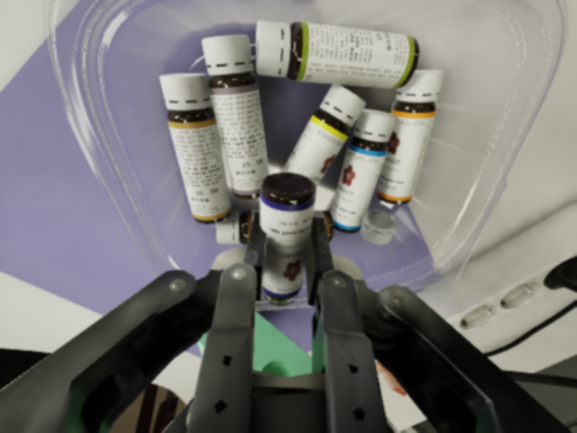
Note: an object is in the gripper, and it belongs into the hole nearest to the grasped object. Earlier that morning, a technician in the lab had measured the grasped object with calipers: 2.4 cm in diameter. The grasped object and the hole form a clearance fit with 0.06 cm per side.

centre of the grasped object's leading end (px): (280, 292)
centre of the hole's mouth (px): (276, 379)
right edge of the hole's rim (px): (294, 377)
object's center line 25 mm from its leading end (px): (283, 261)
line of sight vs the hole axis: 24°
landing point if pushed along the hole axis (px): (282, 360)
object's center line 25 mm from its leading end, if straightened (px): (279, 260)
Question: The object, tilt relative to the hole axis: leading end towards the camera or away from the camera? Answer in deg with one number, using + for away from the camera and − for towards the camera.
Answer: 1
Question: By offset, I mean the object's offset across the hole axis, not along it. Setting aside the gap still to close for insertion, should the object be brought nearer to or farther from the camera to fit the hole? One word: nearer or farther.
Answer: nearer
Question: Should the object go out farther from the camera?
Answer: No
